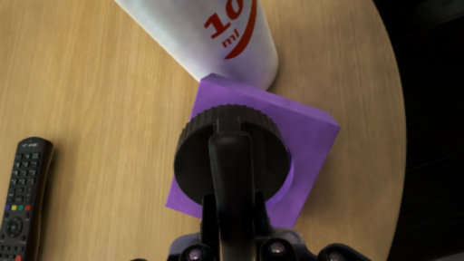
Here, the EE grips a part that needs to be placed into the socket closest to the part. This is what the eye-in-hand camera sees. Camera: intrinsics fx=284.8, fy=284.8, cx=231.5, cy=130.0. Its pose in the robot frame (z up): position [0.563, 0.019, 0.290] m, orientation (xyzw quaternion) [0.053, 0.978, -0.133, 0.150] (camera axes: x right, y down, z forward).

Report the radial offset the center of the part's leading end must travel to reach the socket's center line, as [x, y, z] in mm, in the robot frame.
[-3.2, 19.4, -12.9]

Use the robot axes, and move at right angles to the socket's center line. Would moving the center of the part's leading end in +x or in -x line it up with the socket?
-x

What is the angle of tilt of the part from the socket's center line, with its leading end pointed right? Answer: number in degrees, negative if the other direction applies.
-12

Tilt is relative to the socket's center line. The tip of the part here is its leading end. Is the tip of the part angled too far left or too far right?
Too far left

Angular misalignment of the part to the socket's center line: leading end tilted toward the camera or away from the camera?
toward

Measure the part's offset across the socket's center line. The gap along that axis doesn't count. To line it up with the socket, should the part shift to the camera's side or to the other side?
the other side

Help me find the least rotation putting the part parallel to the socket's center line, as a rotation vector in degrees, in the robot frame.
[16, 6, -2]
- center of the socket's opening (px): (245, 169)
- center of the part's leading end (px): (230, 150)
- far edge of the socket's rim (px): (234, 209)
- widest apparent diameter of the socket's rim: 96 px
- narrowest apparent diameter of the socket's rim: 86 px
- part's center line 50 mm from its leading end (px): (234, 209)
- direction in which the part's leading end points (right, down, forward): [-0.04, -0.52, 0.85]
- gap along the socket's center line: 19.2 mm
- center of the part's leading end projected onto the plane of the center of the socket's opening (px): (234, 141)
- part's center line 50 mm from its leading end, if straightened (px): (217, 188)
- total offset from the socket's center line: 23.5 mm
